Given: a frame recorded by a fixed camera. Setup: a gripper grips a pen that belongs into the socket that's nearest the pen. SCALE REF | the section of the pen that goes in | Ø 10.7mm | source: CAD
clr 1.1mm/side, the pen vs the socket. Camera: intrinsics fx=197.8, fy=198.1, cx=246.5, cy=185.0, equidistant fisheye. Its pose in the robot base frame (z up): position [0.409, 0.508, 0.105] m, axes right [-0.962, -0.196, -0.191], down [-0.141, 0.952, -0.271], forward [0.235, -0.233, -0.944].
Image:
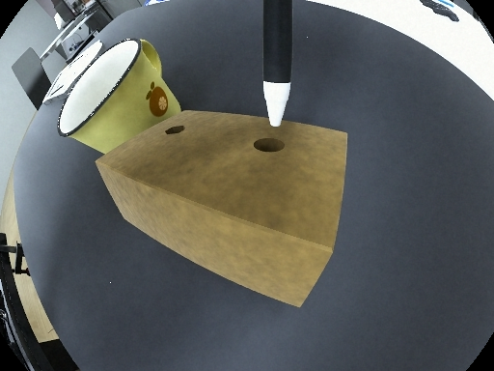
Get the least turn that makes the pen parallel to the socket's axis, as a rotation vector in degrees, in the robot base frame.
[1, 1, 1]
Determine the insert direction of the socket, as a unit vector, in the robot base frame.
[0.00, 0.60, -0.80]
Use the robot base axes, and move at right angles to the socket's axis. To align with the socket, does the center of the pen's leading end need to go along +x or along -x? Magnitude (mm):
+x, 2 mm
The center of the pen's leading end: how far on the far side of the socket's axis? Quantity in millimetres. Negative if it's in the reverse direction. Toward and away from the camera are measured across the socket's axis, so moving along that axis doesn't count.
3
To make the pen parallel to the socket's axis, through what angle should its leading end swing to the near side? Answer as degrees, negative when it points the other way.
1
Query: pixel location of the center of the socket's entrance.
[269, 144]
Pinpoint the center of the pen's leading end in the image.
[275, 125]
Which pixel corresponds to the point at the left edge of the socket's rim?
[253, 144]
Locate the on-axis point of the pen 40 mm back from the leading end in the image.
[278, 25]
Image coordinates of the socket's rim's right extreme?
[284, 145]
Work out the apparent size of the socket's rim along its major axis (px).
31 px
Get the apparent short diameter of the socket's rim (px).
14 px
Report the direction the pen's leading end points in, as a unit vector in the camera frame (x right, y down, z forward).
[0.02, 0.78, 0.63]
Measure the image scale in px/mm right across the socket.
2.4
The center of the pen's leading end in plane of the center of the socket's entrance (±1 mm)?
No
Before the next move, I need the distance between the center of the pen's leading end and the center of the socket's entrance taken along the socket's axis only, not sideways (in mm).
7 mm
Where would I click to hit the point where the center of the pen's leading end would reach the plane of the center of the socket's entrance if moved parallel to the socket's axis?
[274, 141]
